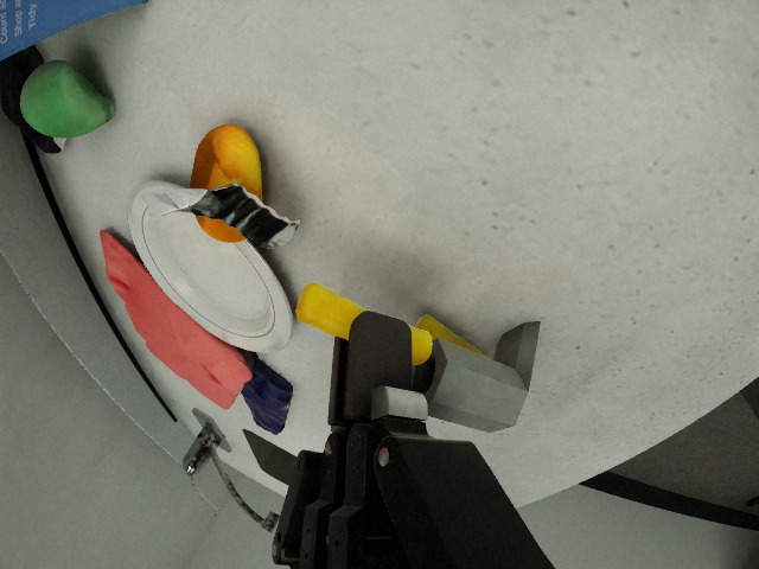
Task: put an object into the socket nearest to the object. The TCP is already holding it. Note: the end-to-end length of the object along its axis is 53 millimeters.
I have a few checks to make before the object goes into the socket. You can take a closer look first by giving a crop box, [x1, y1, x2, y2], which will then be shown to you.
[290, 260, 490, 460]
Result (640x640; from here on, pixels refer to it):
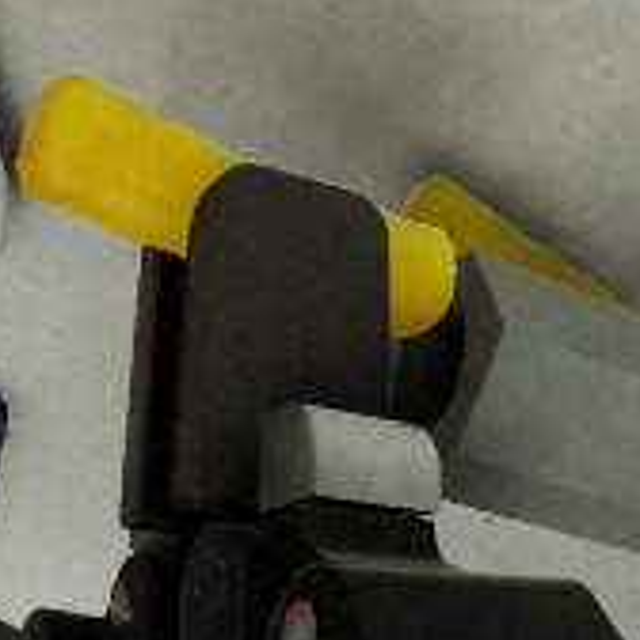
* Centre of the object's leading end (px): (437, 289)
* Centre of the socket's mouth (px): (427, 365)
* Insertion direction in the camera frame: [0.86, 0.39, 0.32]
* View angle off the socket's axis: 60°
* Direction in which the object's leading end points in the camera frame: [0.85, 0.39, 0.34]
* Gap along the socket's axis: 3.8 mm
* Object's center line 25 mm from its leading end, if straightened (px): (258, 218)
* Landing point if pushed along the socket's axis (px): (461, 299)
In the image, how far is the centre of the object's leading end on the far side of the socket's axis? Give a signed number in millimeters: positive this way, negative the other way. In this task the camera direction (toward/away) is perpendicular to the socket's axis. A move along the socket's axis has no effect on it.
-2.0
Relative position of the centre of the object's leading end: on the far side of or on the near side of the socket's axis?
Near side
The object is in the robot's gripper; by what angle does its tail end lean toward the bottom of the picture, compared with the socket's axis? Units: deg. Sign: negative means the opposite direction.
0
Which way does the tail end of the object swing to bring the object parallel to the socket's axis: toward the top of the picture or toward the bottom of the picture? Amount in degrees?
0°
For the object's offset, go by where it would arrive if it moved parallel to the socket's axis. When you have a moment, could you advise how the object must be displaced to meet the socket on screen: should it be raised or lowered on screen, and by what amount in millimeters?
Lowered, 9.2 mm
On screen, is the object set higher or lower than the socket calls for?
higher
